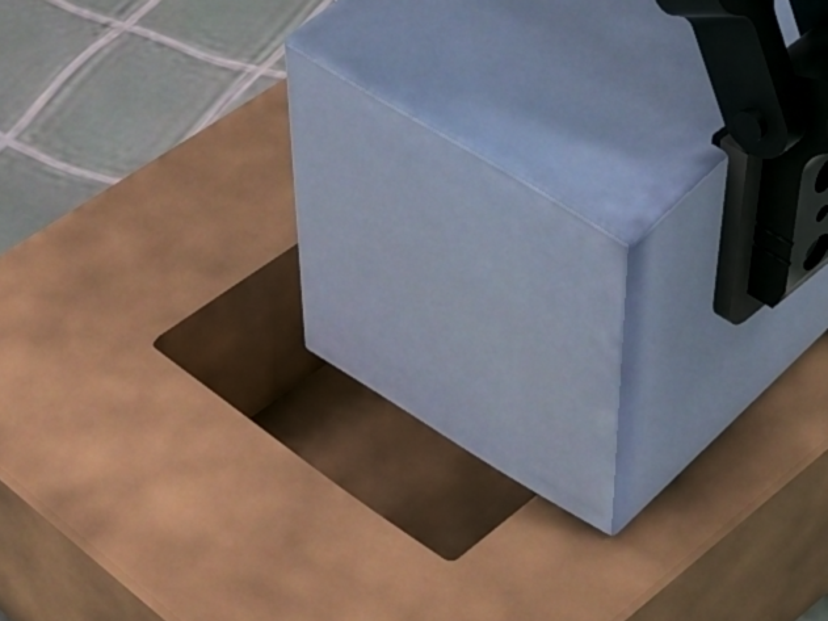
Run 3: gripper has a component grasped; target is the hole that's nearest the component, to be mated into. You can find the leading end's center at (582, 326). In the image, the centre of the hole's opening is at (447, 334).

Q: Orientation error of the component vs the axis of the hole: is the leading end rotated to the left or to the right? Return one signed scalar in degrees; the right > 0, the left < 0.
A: 1
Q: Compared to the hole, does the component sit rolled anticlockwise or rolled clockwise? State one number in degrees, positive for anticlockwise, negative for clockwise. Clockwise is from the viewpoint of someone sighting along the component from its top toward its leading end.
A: 3
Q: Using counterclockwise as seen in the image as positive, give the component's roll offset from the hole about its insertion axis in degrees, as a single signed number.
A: 3
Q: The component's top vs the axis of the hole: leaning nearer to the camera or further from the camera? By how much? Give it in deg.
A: Nearer, 1 degree
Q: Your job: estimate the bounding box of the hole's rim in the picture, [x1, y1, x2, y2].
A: [148, 142, 748, 568]
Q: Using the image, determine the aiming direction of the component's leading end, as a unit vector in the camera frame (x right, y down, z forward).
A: [0.06, 0.68, 0.73]
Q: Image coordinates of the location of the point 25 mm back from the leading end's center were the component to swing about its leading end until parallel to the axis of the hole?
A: (587, 222)
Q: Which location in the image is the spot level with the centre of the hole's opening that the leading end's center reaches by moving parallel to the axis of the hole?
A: (582, 331)
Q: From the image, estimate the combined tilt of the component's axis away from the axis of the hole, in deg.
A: 1 degree
